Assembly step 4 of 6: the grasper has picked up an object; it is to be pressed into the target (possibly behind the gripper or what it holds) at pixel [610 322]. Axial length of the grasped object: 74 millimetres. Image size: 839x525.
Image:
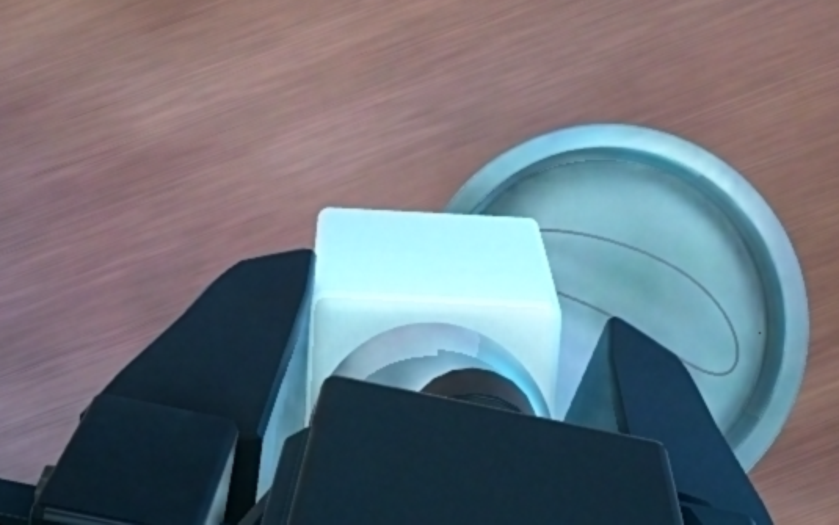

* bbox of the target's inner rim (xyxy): [433, 148, 784, 501]
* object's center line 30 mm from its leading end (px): (425, 369)
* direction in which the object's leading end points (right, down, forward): [-0.02, -0.10, 0.99]
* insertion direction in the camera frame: [-0.02, 0.07, 1.00]
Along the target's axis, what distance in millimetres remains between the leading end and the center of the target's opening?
Hard to tell from nearly end-on: roughly 0 to 17 mm. A look from the side would settle it.
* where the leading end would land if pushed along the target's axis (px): (422, 323)
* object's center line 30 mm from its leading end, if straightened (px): (425, 330)
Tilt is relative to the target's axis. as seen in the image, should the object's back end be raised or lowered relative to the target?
it should be raised.
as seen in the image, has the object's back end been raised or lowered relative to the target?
it's been lowered.
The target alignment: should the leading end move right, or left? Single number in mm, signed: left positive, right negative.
-31.0
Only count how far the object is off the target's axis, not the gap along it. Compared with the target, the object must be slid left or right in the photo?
Right
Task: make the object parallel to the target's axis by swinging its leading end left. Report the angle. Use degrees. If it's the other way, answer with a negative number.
0
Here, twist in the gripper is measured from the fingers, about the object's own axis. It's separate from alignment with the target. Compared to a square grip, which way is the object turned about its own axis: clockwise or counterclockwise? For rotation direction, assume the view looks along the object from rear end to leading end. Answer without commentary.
counterclockwise
